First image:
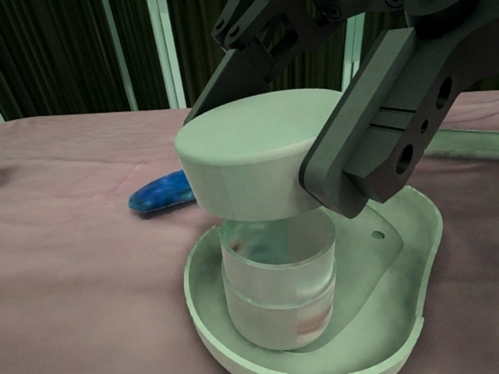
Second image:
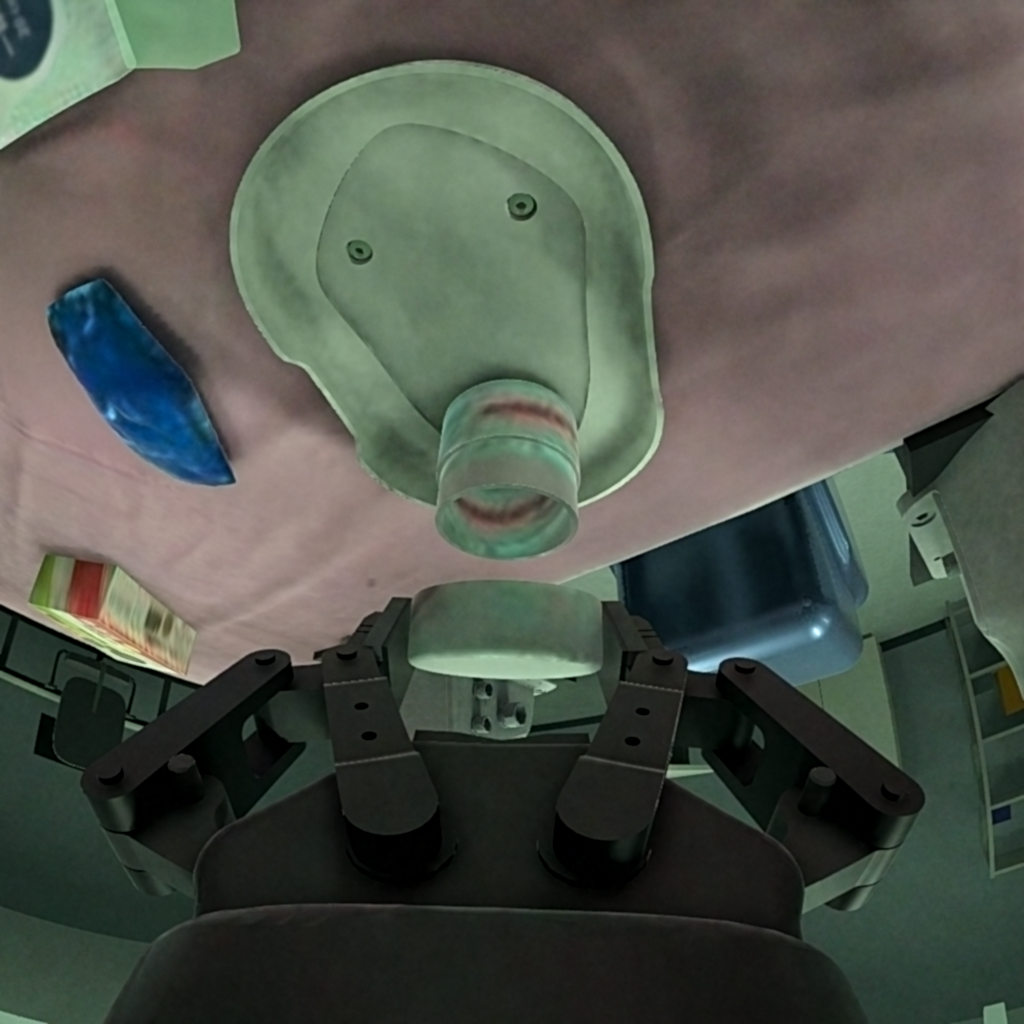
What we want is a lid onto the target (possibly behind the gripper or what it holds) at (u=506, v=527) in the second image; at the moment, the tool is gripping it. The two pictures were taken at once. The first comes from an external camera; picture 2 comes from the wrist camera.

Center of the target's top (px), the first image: (276, 226)
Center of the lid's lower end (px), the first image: (270, 168)
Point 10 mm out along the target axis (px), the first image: (275, 204)
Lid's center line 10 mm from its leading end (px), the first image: (265, 141)
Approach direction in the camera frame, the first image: [0.08, 0.88, 0.46]
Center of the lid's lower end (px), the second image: (506, 605)
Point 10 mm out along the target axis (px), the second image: (505, 555)
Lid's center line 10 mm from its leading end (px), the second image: (505, 639)
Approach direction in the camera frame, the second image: [0.02, -0.84, 0.55]
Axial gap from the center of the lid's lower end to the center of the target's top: 26 mm
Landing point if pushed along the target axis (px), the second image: (508, 530)
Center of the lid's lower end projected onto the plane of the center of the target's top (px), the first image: (273, 228)
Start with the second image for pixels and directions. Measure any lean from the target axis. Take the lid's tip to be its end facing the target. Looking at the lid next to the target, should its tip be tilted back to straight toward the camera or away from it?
Its tip should be tilted back away from the camera.
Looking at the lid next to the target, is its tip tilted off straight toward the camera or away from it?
Its tip is tilted off toward the camera.
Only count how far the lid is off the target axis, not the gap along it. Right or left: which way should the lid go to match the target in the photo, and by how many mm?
Left, 1 mm
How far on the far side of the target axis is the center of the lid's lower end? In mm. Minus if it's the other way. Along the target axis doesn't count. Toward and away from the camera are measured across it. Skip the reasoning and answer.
+2
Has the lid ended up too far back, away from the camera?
Yes
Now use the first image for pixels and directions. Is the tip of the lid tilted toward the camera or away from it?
away
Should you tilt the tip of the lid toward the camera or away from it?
toward
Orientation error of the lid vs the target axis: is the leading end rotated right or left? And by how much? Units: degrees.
7° right
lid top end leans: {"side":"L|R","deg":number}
{"side":"L","deg":7}
